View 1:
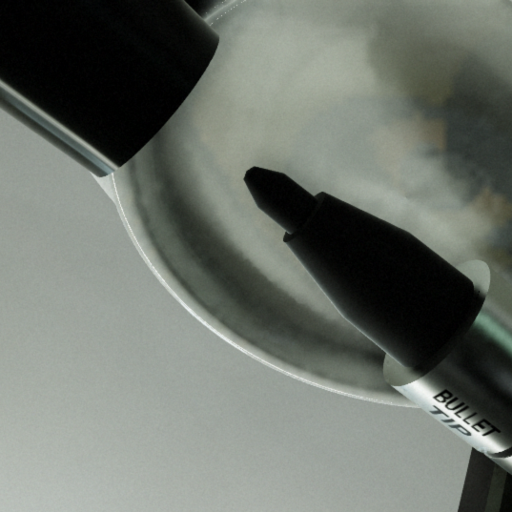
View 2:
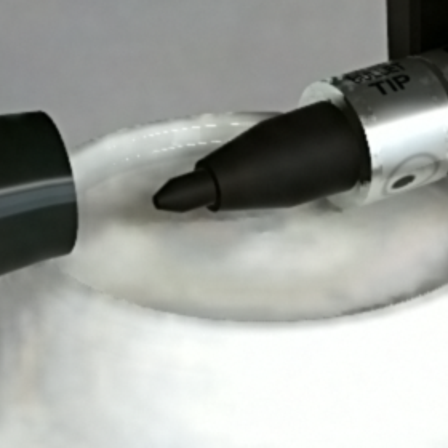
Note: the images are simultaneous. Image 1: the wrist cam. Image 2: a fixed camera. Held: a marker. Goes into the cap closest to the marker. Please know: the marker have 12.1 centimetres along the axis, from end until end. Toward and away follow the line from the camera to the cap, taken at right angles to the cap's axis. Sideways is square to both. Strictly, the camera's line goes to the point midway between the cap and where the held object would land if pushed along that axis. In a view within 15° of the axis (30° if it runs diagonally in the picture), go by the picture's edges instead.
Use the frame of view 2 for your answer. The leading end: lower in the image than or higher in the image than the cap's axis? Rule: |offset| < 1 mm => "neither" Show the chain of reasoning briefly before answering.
Leading end at [153, 203], cap at [51, 183]
Gap along the axis ≈ 10.6 mm
Pushed straight in, it lands at [60, 220]
Its miss has a component of 38.3 px down in the image
Scale that way ≈ 9.49 px/mm
Offset = 38.3 / 9.49 = 4.0 mm
=> lower
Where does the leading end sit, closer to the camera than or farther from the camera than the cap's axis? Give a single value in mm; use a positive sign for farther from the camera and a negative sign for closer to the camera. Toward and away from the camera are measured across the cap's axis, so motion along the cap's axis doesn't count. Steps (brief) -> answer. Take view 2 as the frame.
View 2: leading end at [153, 203], cap at [51, 183]
View 1: leading end at [246, 170], cap at [156, 103]
Let g be the gap along the axis, d the offset away from view 2's camera, and s the offset downward in view 2
s ≈ 4.0 mm
In view 2 it looks 10.3 mm out along the axis: 0.96 g - 0.29 d = 10.3
In view 1 it looks -0.5 mm across the axis (down is positive): -0.97 d - 0.25 s = -0.5
Solving: g = 10.6 mm, d = -0.5 mm
=> -0.5
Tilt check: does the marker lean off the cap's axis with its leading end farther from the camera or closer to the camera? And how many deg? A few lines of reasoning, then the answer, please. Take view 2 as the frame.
Leading end at [153, 203]
30 mm back along its center line: [376, 132]
If it were straight, that would be at [388, 158]
The difference has a component of 5.9 px farther from the camera
At about 4.2 px/mm, that's 5.9 / 4.2 = 1.4 mm
Its rear end leans asin(1.4 / 30) = 3° that way, so its leading end points closer to the camera
=> 3° closer
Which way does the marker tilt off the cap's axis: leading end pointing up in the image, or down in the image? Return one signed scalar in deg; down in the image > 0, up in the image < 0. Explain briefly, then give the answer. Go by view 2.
Leading end at [153, 203]
30 mm back along its center line: [376, 132]
If it were straight, that would be at [388, 158]
The difference has a component of 27.7 px up in the image
At about 8.45 px/mm, that's 27.7 / 8.45 = 3.3 mm
Its rear end leans asin(3.3 / 30) = 6° that way, so its leading end points down in the image
=> +6
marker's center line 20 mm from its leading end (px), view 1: [407, 299]
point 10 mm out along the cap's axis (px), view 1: [248, 179]
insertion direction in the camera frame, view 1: [-0.66, -0.57, -0.49]
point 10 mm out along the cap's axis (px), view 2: [140, 167]
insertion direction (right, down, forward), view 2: [-0.87, 0.19, -0.45]
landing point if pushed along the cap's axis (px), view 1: [153, 93]
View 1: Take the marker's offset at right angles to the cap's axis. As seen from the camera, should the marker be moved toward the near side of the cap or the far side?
near
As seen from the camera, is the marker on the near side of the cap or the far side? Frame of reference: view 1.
far
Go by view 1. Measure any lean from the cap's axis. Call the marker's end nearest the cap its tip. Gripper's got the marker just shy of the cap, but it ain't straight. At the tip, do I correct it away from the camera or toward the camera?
Toward
